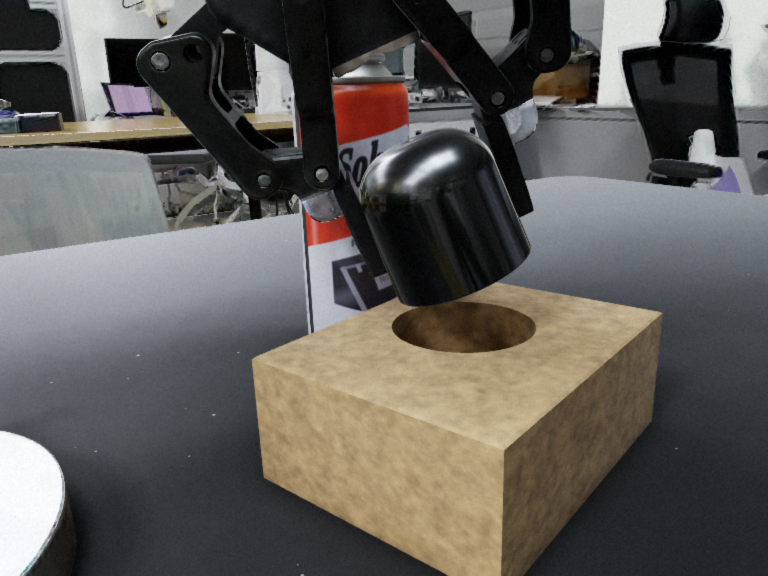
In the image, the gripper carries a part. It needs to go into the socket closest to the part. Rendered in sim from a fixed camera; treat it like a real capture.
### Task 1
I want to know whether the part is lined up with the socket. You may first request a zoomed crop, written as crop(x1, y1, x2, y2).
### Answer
crop(300, 80, 610, 390)
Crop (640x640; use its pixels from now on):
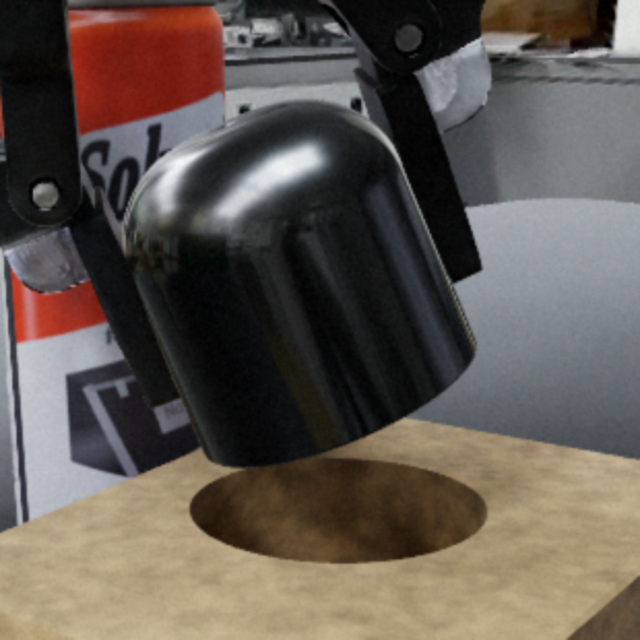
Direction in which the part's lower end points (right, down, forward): [0.41, 0.87, 0.29]
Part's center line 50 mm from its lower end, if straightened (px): (338, 113)

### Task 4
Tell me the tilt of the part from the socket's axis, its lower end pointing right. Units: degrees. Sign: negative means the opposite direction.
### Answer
22

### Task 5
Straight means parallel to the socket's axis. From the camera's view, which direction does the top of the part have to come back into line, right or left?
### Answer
Right

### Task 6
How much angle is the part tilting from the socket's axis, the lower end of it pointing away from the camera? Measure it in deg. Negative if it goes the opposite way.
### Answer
4

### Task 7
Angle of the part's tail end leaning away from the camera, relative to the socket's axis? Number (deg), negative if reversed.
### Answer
-4
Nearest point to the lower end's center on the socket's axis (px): (336, 394)
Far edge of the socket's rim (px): (336, 458)
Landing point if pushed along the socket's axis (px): (336, 506)
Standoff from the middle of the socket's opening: 21.7 mm
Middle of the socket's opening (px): (336, 505)
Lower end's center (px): (337, 394)
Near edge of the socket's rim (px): (336, 563)
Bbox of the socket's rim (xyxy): [190, 458, 486, 563]

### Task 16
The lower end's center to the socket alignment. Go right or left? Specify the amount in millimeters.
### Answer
0.0 mm
